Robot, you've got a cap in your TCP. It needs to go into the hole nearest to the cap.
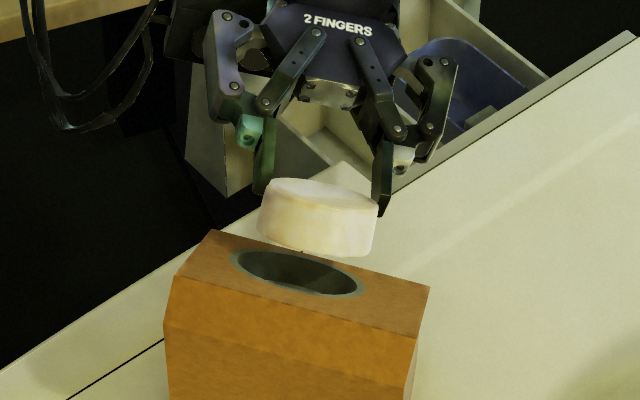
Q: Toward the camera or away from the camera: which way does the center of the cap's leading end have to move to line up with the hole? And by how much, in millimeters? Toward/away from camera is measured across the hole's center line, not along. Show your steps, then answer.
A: Leading end at (312, 240), hole at (297, 272)
Gap along the axis ≈ 18.0 mm
Pushed straight in, it lands at (304, 273)
Its miss has a component of 1.3 px away from the camera
Scale that way ≈ 0.5 px/mm
Offset = 1.3 / 0.5 = 2.6 mm
=> Toward, 2.6 mm
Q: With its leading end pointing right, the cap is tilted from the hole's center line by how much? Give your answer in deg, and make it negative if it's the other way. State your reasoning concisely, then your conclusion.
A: Leading end at (312, 240)
20 mm back along its center line: (320, 204)
If it were straight, that would be at (321, 205)
The difference has a component of 0.8 px left
At about 1.9 px/mm, that's 0.8 / 1.9 = 0.4 mm
Its back end leans asin(0.4 / 20) = 1° that way, so its leading end points right
=> 1
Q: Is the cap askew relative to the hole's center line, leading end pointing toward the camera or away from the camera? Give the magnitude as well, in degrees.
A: Toward, 1°
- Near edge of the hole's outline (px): (293, 288)
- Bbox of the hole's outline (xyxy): [237, 251, 356, 294]
